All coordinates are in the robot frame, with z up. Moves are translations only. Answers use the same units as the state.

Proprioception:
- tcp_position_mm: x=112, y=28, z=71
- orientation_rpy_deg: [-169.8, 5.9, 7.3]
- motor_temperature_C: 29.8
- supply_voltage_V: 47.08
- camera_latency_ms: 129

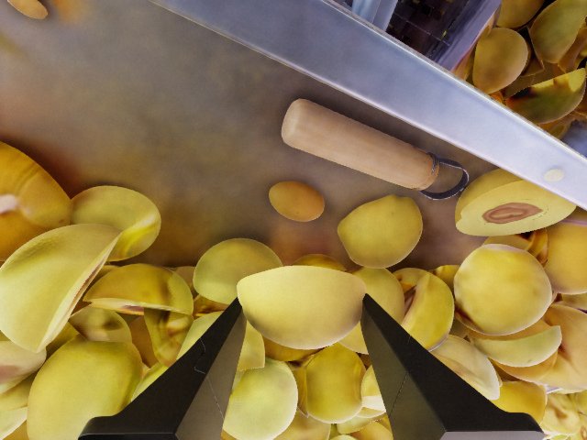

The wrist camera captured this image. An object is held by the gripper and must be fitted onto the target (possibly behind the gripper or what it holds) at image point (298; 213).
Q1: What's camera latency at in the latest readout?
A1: 129 ms
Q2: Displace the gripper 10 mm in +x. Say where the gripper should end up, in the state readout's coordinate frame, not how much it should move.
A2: x=122, y=28, z=71
